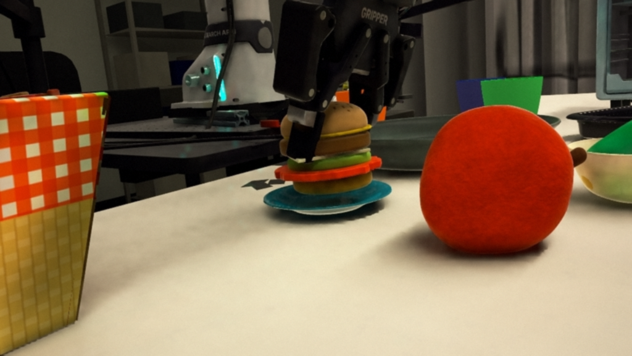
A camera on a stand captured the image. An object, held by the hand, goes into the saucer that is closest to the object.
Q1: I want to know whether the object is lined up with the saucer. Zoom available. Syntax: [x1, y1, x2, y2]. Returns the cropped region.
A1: [240, 20, 490, 270]
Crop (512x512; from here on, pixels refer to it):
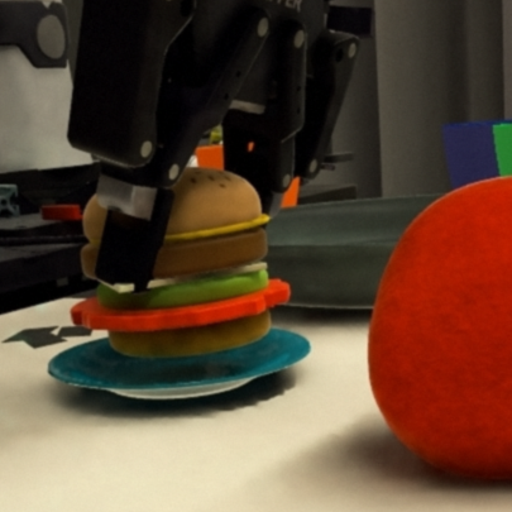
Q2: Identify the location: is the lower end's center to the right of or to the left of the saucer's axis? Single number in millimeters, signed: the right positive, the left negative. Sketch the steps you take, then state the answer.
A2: Lower end at (190,342), saucer at (178,352)
Gap along the axis ≈ 3.3 mm
Pushed straight in, it lands at (190,350)
Its miss has a component of 12.7 px to the right
Scale that way ≈ 2.63 px/mm
Offset = 12.7 / 2.63 = 4.8 mm
=> 4.8
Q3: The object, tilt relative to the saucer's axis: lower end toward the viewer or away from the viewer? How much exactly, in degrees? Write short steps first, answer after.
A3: If it were straight, the object would be seen about 78° from end-on
It's seen about 79° from end-on
Its tail end leans 79 - 78 = 1° away from the viewer, so its lower end points toward the viewer
=> 1 degree toward
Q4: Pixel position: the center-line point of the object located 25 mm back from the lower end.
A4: (183,277)
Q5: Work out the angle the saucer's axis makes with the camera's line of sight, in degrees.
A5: 78
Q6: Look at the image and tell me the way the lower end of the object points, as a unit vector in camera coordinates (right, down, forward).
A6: [0.10, 0.98, 0.16]
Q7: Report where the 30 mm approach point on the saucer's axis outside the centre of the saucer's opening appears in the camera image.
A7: (172,274)
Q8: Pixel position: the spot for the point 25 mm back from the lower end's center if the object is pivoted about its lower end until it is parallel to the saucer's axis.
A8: (185,277)
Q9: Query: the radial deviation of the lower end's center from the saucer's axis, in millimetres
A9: 5.2
